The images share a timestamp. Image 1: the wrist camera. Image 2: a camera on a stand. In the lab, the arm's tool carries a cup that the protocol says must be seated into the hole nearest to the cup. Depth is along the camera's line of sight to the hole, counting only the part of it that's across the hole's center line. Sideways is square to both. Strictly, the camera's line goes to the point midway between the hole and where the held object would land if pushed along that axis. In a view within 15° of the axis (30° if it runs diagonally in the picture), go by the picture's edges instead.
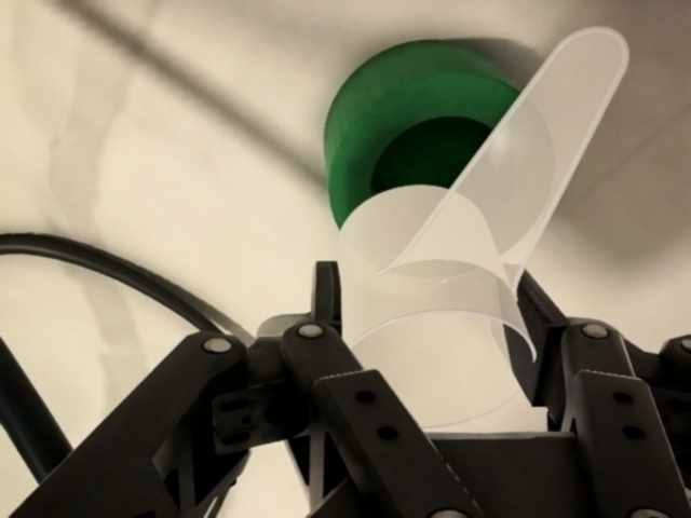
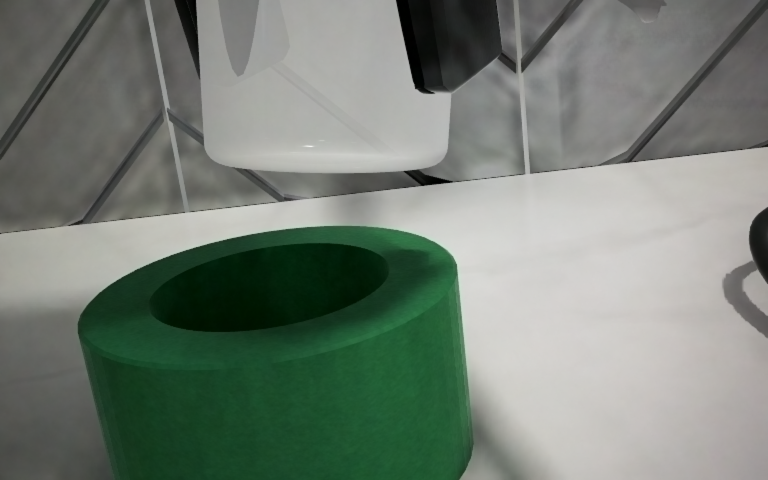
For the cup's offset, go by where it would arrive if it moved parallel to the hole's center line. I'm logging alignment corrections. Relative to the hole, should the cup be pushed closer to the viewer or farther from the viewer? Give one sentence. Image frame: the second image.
It should be pushed farther from the viewer.
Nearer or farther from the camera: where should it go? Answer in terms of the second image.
farther
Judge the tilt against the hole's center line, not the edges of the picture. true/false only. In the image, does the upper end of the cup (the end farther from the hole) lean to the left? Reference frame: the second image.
false
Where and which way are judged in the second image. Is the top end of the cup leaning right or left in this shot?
Right.
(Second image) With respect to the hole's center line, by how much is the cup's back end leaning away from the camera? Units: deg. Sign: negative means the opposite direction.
7
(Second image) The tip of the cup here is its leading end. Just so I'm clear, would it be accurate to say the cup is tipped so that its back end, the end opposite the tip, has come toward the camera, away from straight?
No
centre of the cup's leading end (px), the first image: (411, 240)
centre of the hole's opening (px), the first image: (442, 186)
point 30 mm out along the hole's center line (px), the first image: (464, 235)
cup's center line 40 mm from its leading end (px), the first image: (430, 350)
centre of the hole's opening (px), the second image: (270, 282)
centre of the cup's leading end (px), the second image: (326, 162)
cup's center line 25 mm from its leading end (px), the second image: (327, 23)
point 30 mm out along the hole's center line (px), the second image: (245, 130)
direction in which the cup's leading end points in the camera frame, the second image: [-0.02, 0.98, 0.18]
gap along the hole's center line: 23 mm
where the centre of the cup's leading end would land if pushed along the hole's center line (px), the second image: (343, 279)
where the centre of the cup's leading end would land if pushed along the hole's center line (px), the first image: (399, 203)
